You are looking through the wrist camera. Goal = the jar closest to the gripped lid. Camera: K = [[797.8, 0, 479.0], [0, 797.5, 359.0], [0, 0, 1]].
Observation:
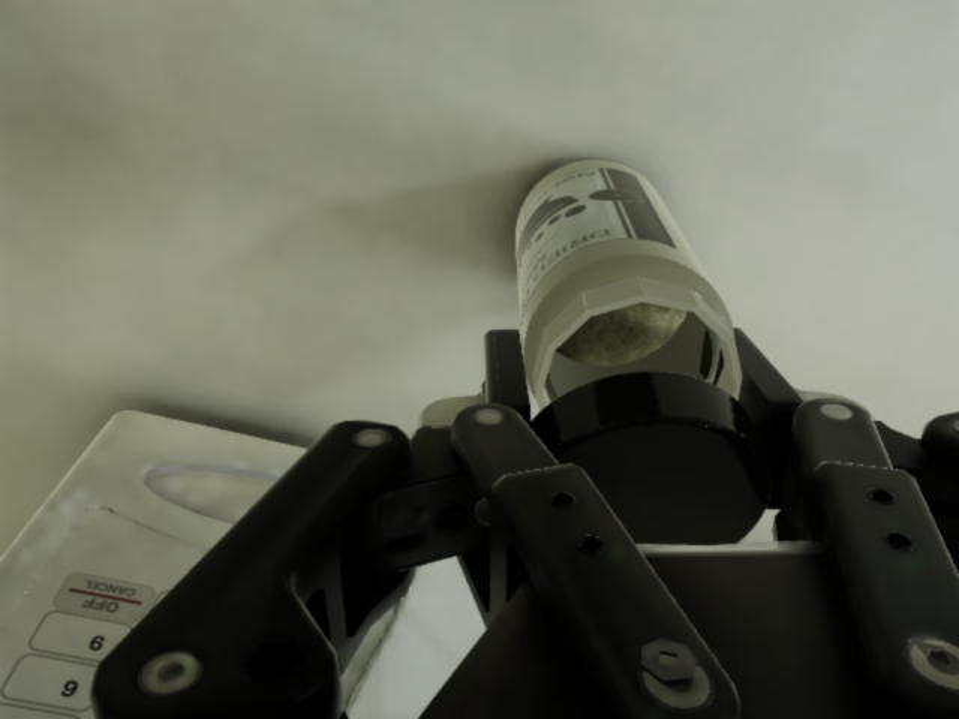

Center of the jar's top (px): (638, 390)
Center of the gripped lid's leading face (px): (632, 458)
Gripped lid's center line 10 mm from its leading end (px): (641, 501)
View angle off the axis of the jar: 32 degrees
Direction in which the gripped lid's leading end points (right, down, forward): [-0.02, -0.66, 0.75]
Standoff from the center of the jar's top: 6 mm
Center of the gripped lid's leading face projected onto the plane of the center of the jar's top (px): (627, 439)

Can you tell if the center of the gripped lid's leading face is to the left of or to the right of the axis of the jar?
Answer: Left

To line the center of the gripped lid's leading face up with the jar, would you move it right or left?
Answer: Right

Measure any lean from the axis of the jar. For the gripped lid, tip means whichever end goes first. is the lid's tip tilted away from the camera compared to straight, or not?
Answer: no

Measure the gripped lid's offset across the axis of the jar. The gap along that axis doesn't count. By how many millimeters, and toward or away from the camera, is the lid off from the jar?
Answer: 10 mm away from the camera.

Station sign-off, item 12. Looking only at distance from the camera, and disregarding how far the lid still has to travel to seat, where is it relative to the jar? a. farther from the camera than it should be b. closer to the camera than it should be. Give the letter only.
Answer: a
